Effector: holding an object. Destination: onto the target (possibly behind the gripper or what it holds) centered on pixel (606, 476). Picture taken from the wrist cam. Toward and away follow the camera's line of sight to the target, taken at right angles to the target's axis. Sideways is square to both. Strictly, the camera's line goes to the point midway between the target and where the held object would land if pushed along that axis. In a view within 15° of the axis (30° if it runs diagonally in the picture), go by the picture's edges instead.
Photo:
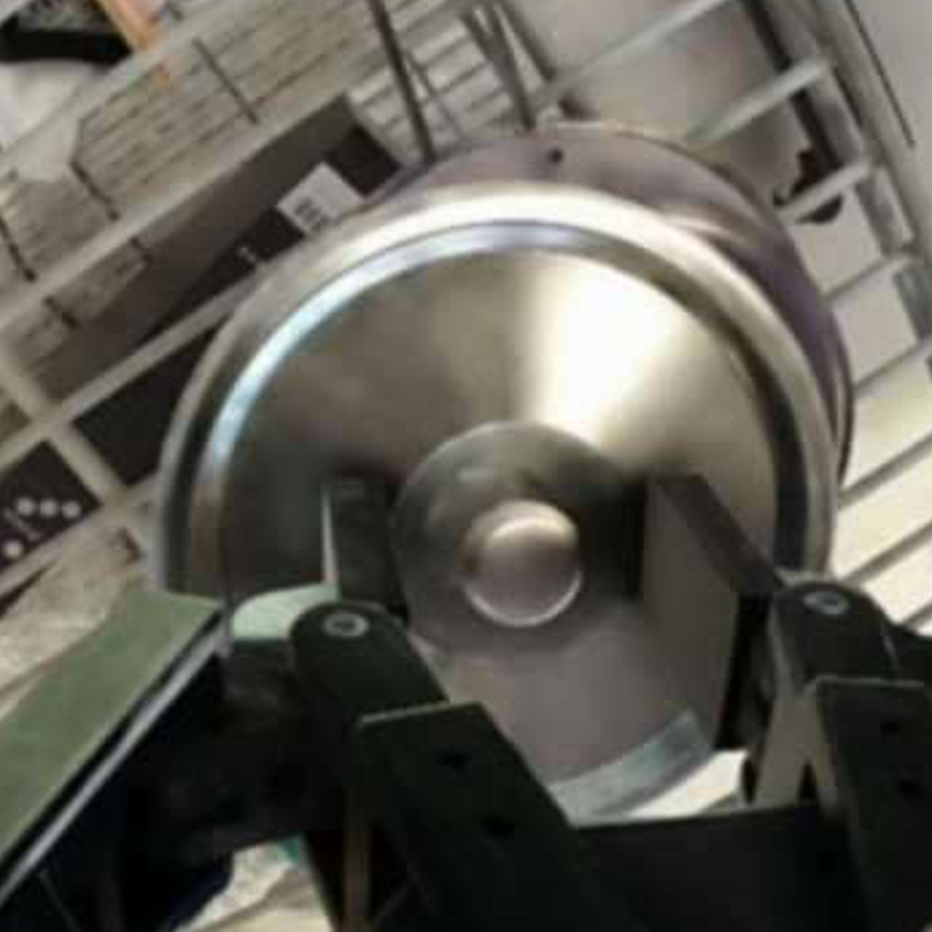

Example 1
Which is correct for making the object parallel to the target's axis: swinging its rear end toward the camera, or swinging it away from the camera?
away

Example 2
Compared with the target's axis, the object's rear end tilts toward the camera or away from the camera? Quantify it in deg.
12 degrees toward

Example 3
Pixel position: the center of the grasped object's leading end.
(507, 537)

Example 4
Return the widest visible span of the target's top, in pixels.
545

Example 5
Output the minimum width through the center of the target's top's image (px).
462

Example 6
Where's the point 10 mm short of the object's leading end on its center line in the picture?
(520, 560)

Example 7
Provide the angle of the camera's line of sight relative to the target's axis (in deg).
33

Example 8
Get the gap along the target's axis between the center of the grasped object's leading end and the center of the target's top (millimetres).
13

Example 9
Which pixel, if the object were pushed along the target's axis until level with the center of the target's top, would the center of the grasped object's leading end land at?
(489, 493)
